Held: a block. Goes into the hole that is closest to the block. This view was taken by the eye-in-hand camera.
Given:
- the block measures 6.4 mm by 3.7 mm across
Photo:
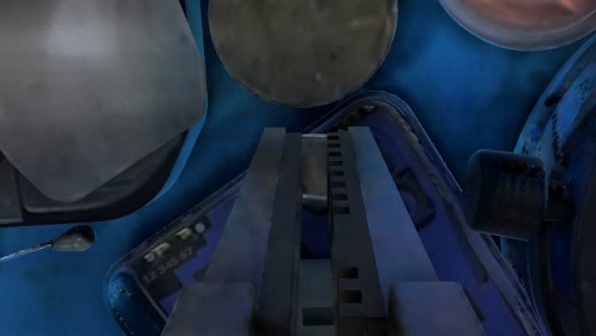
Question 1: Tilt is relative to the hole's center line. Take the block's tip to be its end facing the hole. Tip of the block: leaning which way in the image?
Left

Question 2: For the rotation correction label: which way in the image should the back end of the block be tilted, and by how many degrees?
Left, 2°

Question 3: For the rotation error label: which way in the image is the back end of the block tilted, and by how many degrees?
Right, 2°

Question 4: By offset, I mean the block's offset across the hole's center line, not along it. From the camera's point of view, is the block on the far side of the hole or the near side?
The far side

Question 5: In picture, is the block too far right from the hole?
No

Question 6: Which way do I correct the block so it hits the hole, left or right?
right
